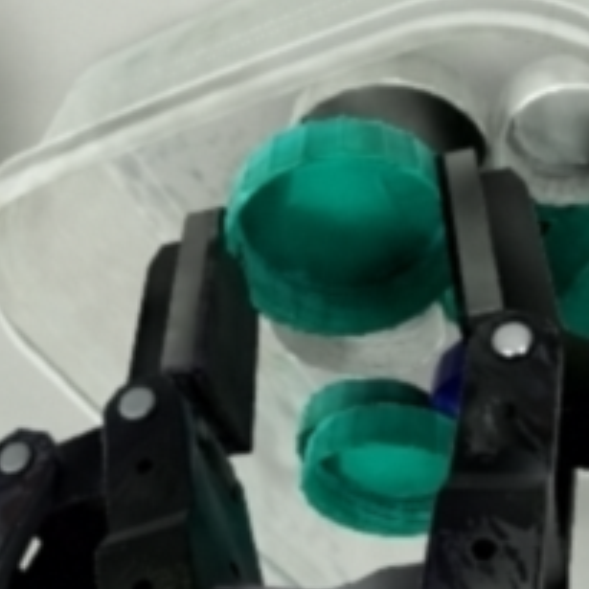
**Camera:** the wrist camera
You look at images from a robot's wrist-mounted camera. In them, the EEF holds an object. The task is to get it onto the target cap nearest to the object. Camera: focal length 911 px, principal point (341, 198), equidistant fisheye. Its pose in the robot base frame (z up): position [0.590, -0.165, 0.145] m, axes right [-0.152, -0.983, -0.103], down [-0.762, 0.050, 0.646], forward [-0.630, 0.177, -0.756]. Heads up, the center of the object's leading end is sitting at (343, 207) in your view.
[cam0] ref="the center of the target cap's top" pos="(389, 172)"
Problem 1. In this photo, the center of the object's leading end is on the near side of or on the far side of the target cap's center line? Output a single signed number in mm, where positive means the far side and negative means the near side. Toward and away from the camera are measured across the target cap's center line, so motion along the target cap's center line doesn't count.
0.6
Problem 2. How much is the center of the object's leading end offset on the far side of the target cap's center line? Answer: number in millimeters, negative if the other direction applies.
0.6
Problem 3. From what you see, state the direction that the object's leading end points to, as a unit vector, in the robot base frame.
[0.00, 0.11, -0.99]
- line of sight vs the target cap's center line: 39°
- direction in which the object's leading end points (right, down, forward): [-0.01, -0.63, 0.77]
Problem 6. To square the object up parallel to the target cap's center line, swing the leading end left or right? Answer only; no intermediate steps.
right
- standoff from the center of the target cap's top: 10.5 mm
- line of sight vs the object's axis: 40°
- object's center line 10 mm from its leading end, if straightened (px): (337, 246)
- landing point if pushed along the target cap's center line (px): (349, 170)
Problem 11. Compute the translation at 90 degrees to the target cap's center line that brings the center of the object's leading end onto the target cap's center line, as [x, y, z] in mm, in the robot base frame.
[-1.1, -7.2, 0.0]
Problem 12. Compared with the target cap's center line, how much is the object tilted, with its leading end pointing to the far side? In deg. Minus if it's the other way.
2
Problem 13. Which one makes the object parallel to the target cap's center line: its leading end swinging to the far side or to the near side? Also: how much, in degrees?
2° to the near side
